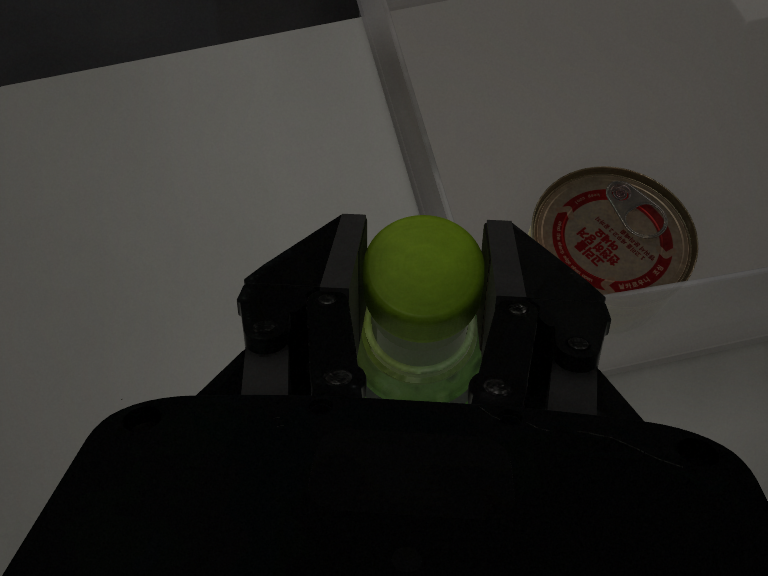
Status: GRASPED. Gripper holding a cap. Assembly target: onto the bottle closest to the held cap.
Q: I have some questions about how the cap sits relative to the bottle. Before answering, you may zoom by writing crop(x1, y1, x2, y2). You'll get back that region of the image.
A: crop(360, 190, 560, 390)
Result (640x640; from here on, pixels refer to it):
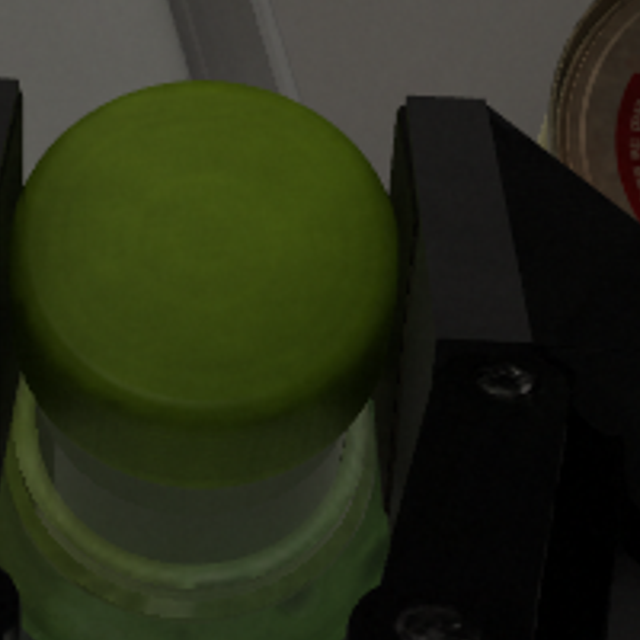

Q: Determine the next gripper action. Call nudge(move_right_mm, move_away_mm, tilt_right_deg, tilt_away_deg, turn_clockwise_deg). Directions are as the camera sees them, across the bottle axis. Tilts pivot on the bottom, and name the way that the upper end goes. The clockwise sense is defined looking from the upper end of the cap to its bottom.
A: nudge(-0.1, -3.5, 1, 1, 0)
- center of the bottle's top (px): (195, 364)
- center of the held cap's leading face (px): (200, 312)
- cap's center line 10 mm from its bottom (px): (203, 254)
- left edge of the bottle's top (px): (32, 352)
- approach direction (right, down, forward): [0.01, 0.45, 0.90]
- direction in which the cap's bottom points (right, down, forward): [0.03, 0.43, 0.90]
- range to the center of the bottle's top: 17.6 cm
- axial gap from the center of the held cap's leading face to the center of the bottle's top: 2.3 mm
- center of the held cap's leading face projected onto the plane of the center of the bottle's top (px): (199, 325)
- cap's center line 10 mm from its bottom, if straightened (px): (205, 252)
